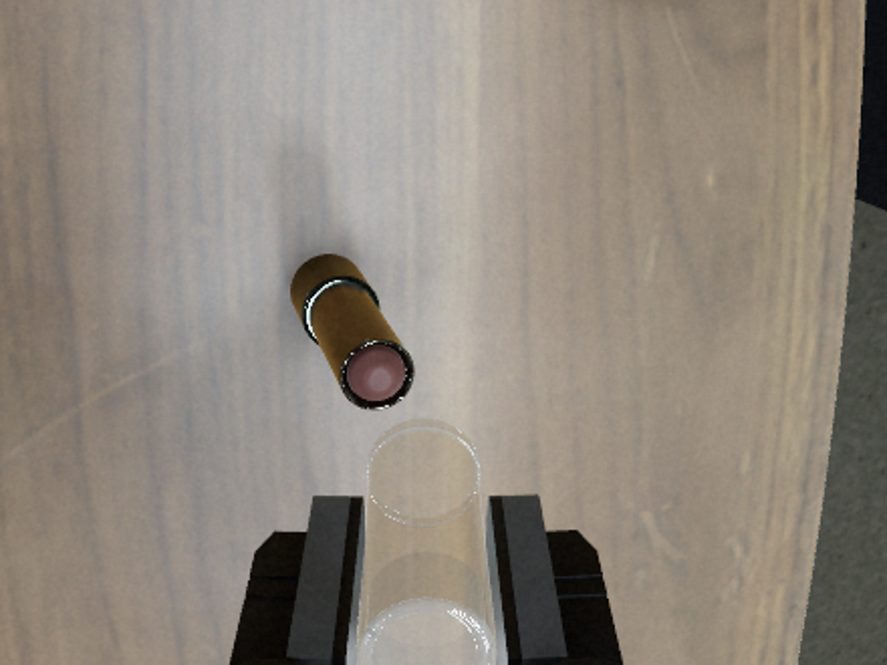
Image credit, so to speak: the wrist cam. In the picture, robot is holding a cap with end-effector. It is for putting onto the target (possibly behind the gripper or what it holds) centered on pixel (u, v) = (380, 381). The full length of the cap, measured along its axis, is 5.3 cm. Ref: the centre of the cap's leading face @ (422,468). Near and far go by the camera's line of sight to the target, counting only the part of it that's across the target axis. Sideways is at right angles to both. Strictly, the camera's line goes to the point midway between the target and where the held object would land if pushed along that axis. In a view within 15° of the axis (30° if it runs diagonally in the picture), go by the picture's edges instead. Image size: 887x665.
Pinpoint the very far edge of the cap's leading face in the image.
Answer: (447,512)
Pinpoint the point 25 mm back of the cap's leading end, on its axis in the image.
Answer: (424,547)
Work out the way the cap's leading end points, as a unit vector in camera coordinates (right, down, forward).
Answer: [0.04, -0.14, 0.99]
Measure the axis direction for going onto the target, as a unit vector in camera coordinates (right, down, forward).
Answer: [-0.18, -0.11, 0.98]
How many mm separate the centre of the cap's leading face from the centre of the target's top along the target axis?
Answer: 46.7 mm
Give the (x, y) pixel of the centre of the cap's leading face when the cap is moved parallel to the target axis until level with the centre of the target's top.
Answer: (365,368)
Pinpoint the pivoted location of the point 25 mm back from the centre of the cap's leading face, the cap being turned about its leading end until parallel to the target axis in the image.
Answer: (464,541)
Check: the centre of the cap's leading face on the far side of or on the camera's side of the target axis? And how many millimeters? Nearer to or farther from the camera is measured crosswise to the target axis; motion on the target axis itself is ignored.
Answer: 4.0 mm to the camera's side
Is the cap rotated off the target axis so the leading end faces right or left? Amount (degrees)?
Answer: 12° right
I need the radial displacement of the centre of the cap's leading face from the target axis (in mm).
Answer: 4.2
